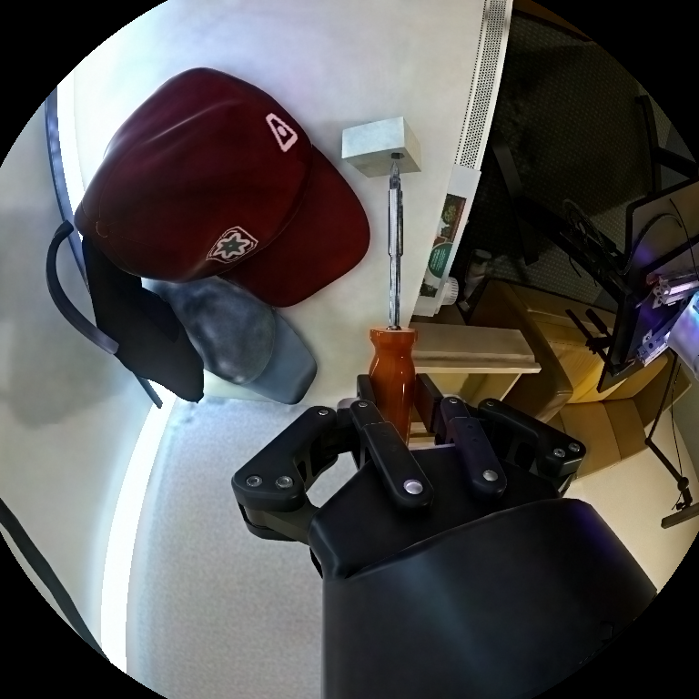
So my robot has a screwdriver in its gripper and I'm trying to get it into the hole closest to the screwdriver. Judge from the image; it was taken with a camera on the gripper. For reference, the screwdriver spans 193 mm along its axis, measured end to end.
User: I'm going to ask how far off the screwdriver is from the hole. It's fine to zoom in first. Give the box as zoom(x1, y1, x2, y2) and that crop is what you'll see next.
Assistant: zoom(350, 120, 450, 220)
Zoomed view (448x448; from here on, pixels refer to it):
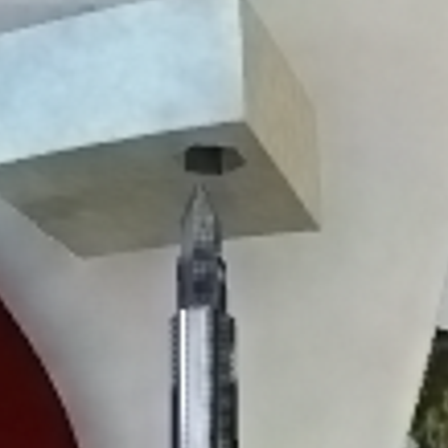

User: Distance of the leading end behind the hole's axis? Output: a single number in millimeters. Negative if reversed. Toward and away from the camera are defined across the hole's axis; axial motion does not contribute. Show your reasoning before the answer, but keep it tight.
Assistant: Leading end at [199, 187], hole at [209, 160]
Gap along the axis ≈ 3.5 mm
Pushed straight in, it lands at [198, 166]
Its miss has a component of 6.5 px away from the viewer
Scale that way ≈ 3.13 px/mm
Offset = 6.5 / 3.13 = 2.1 mm
Answer: 2.1

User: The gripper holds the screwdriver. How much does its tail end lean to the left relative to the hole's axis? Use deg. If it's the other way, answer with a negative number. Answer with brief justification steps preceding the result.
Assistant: Leading end at [199, 187]
30 mm back along its center line: [203, 375]
If it were straight, that would be at [201, 375]
The difference has a component of 2.5 px to the right
At about 7.44 px/mm, that's 2.5 / 7.44 = 0.3 mm
Its tail end leans asin(0.3 / 30) = 1° that way, so its leading end points to the left
Answer: -1
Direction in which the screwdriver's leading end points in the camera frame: [0.01, -0.98, -0.21]
